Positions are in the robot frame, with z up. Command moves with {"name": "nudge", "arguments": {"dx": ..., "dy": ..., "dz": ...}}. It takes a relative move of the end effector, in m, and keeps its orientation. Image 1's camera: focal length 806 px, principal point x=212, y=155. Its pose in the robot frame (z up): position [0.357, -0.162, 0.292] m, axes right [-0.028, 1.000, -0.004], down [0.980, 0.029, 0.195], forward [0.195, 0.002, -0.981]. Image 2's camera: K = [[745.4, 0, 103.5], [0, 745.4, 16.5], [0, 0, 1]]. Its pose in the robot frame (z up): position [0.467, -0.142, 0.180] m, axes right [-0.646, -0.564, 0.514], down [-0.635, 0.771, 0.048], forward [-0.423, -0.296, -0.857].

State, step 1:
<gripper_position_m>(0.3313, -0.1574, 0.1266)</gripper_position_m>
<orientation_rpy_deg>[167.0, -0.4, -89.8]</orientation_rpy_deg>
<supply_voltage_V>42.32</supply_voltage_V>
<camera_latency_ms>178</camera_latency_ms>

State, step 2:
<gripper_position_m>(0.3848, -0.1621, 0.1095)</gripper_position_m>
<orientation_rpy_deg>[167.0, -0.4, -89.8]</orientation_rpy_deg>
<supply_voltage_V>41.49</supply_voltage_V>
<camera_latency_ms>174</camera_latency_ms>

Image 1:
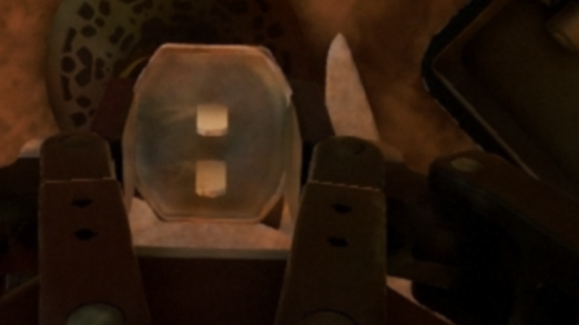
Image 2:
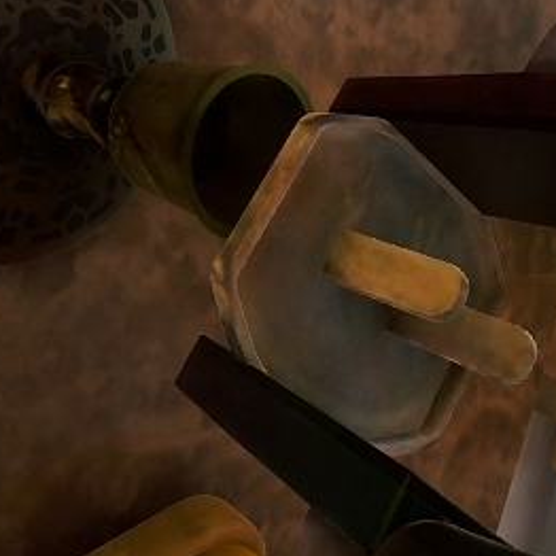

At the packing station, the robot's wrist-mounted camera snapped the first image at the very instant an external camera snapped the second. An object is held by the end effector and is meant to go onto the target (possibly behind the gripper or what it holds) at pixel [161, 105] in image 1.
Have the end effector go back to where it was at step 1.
{"name": "nudge", "arguments": {"dx": -0.0535, "dy": 0.0047, "dz": 0.0171}}
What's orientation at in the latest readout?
[167.0, -0.4, -89.8]
